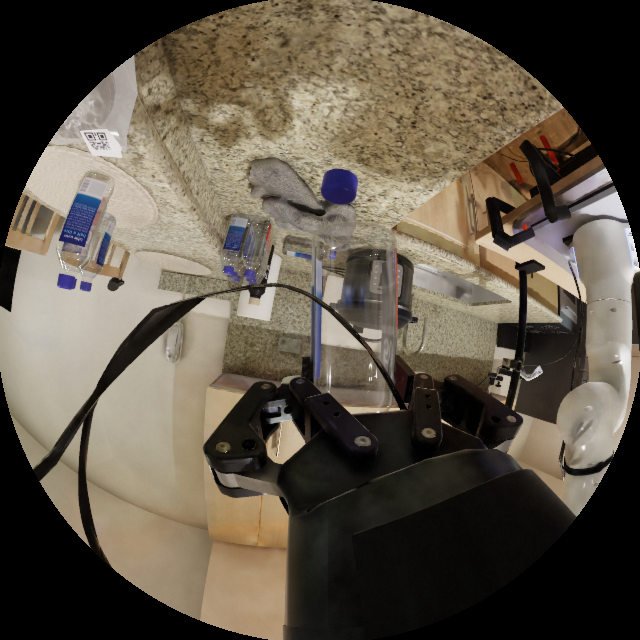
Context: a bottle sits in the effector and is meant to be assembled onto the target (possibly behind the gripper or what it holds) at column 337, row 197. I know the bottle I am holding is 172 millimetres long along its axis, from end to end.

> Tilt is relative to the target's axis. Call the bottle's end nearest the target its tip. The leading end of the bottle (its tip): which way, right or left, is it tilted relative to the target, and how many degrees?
Left, 9°

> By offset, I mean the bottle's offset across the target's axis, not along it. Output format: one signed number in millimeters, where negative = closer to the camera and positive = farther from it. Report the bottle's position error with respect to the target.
-2.6

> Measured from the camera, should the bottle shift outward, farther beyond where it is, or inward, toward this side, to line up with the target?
Outward

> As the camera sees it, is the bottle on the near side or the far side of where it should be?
the near side

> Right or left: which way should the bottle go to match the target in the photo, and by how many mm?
Left, 16.8 mm

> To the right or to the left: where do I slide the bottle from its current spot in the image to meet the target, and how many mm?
To the left, 16.8 mm

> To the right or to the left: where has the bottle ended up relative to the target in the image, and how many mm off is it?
To the right, 16.8 mm

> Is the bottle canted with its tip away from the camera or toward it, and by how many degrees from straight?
Tip toward the camera, 4°

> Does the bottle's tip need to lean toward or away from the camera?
It needs to lean away from the camera.
